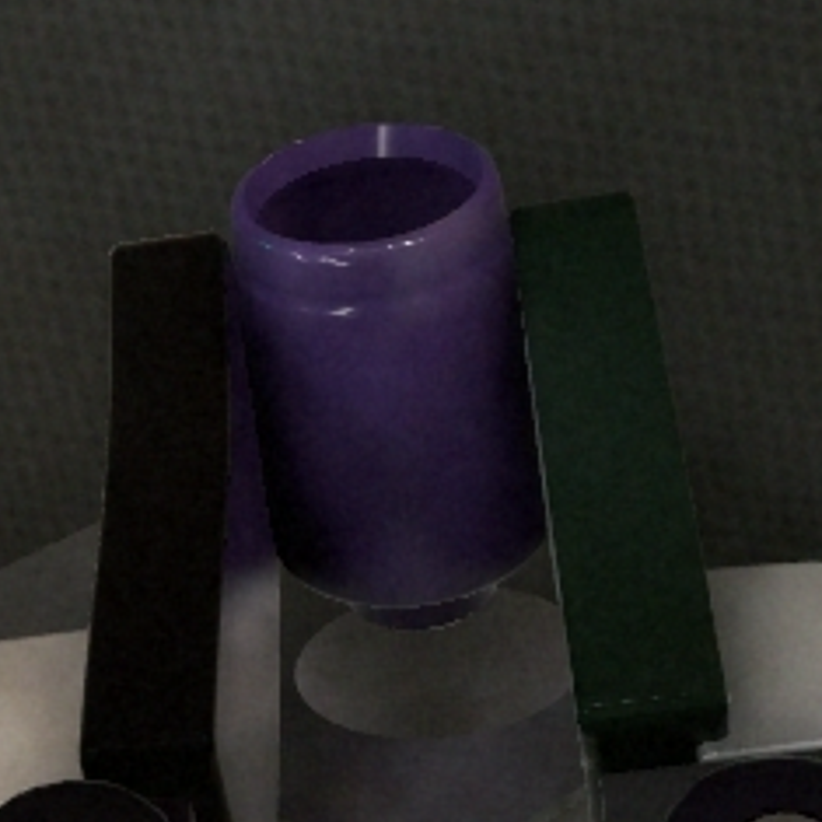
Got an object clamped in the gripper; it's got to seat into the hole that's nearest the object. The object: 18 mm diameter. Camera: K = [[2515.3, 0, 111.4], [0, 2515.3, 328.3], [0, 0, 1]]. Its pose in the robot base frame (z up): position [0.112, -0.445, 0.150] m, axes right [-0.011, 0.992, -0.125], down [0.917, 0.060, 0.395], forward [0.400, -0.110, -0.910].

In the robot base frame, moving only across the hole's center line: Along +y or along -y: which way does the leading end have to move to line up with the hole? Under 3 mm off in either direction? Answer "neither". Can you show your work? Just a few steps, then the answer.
Move right ≈ 0.6 mm, along [-0.18, 0.98, -0.08]
Move to the far side ≈ -2.8 mm, along [0.01, -0.08, -1.00]
y: 0.6 × 0.98 + -2.8 × -0.08 = 0.8 mm
So: neither

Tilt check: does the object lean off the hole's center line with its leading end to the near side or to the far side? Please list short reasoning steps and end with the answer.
Leading end at (421, 587)
20 mm back along its center line: (382, 323)
If it were straight, that would be at (382, 300)
The difference has a component of 19.4 px to the near side
At about 6.35 px/mm, that's 19.4 / 6.35 = 3.1 mm
Its tail end leans asin(3.1 / 20) = 9° that way, so its leading end points to the far side
So: far side

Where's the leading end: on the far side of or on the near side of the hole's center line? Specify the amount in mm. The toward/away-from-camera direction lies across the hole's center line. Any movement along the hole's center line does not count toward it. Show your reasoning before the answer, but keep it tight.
Leading end at (421, 587), hole at (440, 658)
Gap along the axis ≈ 3.7 mm
Pushed straight in, it lands at (428, 637)
Its miss has a component of 22.3 px to the far side
Scale that way ≈ 7.96 px/mm
Offset = 22.3 / 7.96 = 2.8 mm
So: 2.8 mm to the far side

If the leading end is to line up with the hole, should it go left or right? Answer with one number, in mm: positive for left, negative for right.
-0.6

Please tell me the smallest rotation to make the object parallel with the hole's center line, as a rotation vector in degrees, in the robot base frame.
[2, -9, 0]

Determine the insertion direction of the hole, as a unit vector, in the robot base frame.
[0.98, 0.18, 0.00]
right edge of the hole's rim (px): (588, 640)
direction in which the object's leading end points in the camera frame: [0.18, 0.84, 0.51]
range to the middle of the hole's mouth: 16.2 cm
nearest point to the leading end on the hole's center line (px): (433, 607)
